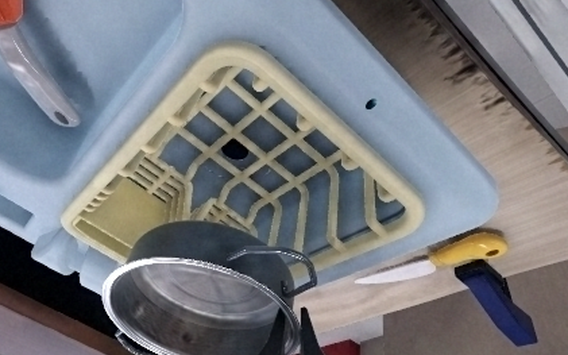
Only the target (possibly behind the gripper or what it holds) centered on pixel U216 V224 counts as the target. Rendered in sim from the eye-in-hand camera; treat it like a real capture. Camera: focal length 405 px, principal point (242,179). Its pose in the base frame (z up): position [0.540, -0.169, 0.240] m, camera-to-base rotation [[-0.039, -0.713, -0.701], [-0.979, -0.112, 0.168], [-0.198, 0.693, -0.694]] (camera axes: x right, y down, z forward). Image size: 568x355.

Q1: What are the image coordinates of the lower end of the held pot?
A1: (212,273)

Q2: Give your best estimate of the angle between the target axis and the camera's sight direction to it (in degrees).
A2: 53°

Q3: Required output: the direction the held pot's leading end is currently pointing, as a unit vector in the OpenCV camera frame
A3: [0.17, -0.64, 0.75]

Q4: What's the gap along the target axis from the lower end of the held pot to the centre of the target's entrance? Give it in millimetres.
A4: 20.1 mm

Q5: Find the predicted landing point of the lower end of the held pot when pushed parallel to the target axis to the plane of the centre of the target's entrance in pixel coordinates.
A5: (221,244)

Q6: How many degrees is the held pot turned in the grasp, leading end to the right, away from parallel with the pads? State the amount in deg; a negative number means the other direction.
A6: +4

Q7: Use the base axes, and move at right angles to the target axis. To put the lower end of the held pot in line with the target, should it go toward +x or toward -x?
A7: +x

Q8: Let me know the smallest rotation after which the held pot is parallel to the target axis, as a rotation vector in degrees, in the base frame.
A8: [-2, -4, 0]

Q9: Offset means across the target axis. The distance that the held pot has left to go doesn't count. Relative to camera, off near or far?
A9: Far

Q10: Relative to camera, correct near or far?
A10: Near

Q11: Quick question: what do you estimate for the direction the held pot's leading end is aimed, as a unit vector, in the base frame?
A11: [-0.07, 0.03, -1.00]
